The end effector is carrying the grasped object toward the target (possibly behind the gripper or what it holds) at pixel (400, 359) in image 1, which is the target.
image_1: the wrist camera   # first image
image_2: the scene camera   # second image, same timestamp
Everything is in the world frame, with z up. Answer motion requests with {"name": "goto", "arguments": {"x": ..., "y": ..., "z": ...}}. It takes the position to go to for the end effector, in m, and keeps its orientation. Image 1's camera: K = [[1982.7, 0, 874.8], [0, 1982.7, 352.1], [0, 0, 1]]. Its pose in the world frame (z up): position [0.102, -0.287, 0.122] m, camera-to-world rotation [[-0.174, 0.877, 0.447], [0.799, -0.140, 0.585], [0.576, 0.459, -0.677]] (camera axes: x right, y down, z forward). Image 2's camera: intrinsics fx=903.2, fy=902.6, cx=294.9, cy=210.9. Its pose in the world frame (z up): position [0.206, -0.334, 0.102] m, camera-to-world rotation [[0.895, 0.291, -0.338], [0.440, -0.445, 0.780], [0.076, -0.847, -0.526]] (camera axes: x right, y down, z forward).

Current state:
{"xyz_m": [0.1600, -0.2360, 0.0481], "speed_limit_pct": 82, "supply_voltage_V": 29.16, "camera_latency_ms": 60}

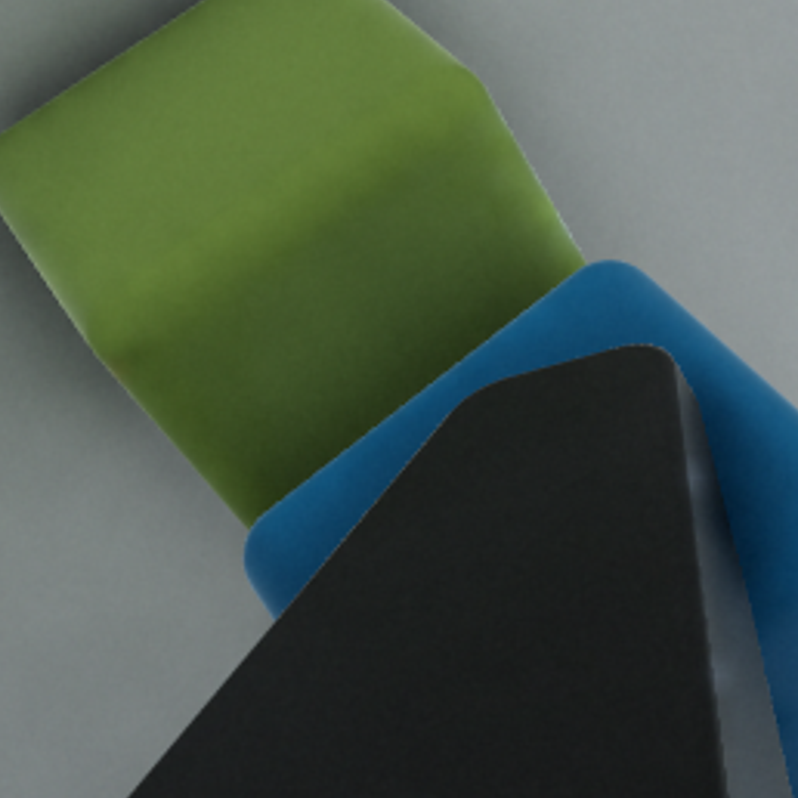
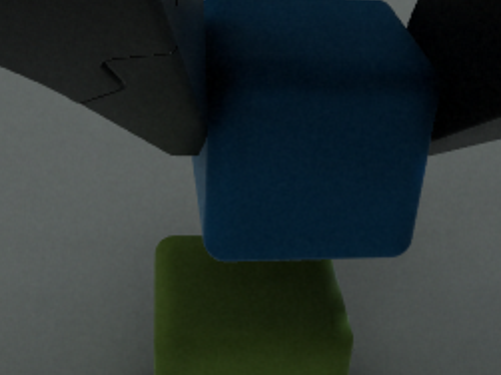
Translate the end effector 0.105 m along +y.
{"name": "goto", "arguments": {"x": 0.1600, "y": -0.1310, "z": 0.0481}}
